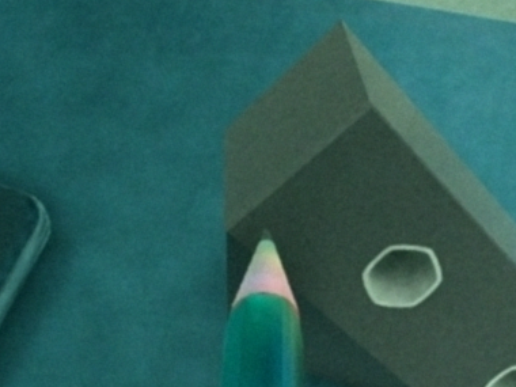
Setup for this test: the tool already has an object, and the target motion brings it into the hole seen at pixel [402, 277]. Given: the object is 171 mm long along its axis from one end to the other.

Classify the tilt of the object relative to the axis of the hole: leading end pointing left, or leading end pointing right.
Right
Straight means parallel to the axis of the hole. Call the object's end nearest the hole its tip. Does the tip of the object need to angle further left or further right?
Further left
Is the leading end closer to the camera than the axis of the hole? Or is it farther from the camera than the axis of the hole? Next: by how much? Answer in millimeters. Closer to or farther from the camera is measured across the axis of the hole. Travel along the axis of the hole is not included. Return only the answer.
Closer, 16 mm
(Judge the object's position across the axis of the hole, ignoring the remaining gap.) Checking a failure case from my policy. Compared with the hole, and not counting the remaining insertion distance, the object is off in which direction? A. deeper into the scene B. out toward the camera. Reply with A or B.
B
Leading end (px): (266, 231)
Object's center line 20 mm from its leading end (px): (263, 351)
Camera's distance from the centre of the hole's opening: 10.1 cm
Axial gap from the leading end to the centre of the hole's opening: 8 mm
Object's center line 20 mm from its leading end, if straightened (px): (275, 347)
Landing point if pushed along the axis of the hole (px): (264, 196)
